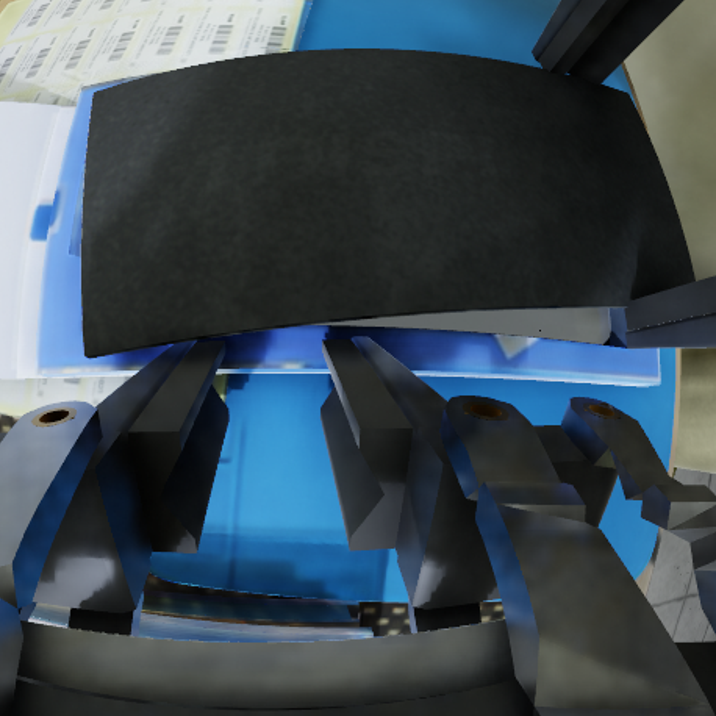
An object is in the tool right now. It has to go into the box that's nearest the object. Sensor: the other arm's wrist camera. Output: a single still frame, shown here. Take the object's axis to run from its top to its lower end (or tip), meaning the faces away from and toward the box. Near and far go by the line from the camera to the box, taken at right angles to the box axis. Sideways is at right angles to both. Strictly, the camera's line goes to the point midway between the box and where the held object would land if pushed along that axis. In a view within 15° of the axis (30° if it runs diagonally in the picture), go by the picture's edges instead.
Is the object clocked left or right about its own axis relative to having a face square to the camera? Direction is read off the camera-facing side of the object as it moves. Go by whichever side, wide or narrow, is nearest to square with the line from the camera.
right
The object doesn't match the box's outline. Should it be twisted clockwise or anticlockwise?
clockwise
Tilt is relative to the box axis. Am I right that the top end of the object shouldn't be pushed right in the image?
No
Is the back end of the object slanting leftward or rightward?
It slants leftward.
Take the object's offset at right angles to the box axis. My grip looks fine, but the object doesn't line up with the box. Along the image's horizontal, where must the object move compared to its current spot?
To the left of it.
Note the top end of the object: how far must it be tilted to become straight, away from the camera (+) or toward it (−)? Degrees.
2°
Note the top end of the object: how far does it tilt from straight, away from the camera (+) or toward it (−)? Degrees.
-2°
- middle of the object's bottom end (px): (432, 159)
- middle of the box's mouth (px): (393, 194)
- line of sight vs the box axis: 33 degrees
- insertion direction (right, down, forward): [-0.03, -0.03, 1.00]
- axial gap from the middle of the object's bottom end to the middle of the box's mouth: 22 mm
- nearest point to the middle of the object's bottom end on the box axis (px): (415, 154)
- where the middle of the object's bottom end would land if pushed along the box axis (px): (408, 198)
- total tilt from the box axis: 3 degrees
